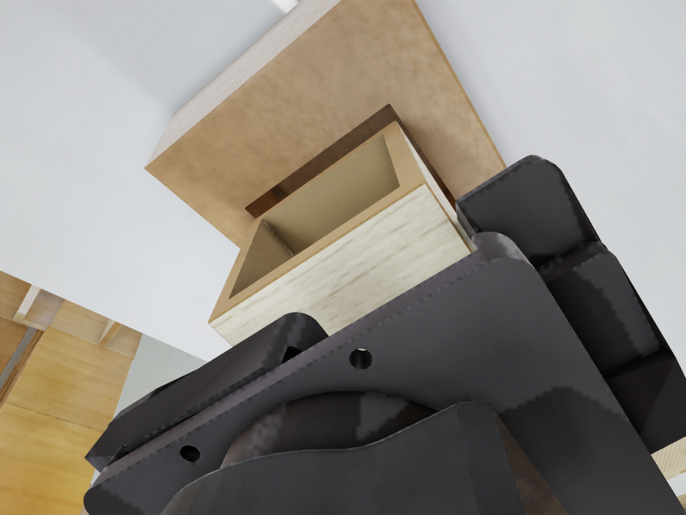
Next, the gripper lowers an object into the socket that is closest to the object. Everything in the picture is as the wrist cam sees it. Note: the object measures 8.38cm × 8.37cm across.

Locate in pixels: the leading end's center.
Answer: (370, 238)

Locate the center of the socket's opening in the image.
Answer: (363, 218)

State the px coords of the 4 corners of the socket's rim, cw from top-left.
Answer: (244, 208), (389, 102), (474, 227), (345, 300)

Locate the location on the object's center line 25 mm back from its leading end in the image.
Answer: (372, 262)

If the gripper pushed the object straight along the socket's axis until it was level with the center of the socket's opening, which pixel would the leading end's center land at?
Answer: (367, 223)

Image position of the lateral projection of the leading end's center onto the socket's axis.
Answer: (366, 233)

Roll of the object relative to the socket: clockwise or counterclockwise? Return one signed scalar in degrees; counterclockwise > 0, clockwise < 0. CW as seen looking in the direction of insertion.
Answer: -1

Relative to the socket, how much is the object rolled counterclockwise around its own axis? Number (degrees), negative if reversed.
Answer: -1

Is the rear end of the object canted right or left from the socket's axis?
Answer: Left

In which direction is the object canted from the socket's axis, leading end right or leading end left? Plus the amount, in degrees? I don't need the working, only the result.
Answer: 2 degrees right

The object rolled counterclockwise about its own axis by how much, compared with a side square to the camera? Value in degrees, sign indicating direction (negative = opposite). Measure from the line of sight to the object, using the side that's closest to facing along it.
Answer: 28

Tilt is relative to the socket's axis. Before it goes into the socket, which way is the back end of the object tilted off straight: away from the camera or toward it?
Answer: The back end is tilted 12° toward the camera.

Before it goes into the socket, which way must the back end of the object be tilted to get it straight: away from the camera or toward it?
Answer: The back end must be tilted 12° away from the camera.

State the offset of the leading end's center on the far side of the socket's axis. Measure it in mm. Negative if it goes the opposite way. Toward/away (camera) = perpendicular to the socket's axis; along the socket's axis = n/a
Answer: 4.0

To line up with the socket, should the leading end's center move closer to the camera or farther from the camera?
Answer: Closer
